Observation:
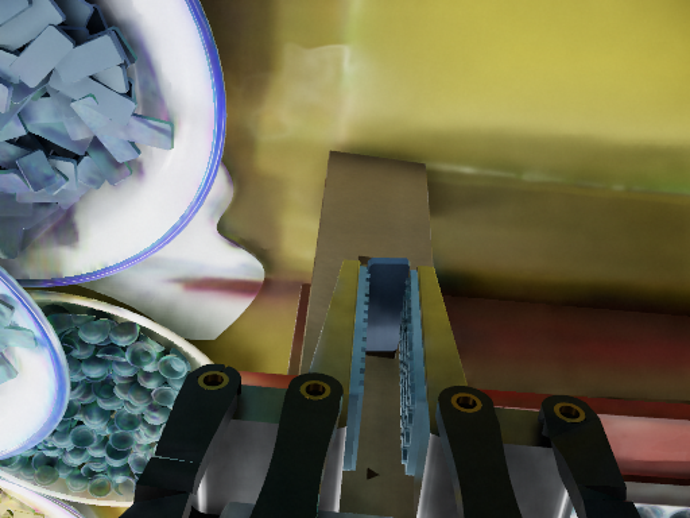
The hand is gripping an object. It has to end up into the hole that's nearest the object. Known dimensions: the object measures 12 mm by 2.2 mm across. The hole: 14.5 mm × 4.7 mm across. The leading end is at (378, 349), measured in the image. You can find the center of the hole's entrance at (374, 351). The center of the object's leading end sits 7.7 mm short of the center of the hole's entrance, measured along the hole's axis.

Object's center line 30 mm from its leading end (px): (388, 272)
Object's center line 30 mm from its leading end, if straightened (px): (395, 274)
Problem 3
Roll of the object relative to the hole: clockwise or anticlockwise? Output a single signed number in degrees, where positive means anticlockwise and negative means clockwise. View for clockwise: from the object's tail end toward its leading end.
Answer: +6.7
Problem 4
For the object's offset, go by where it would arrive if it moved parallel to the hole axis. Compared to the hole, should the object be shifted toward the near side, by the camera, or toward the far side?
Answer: Toward the far side, 6.7 mm.
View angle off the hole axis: 45.3°
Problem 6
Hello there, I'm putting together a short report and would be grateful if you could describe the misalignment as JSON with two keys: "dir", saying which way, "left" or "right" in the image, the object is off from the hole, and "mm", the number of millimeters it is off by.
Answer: {"dir": "right", "mm": 1.1}
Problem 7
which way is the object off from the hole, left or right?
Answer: right
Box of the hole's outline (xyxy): [352, 343, 396, 358]
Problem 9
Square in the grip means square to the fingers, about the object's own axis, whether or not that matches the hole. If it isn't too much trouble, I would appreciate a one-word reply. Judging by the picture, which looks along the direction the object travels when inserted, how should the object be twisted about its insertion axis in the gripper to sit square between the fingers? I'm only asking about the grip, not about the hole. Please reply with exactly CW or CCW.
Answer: CW
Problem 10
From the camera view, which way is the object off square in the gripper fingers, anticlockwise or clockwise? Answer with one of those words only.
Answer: anticlockwise
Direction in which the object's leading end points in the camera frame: [-0.06, 0.80, 0.60]
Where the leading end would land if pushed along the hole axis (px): (374, 366)
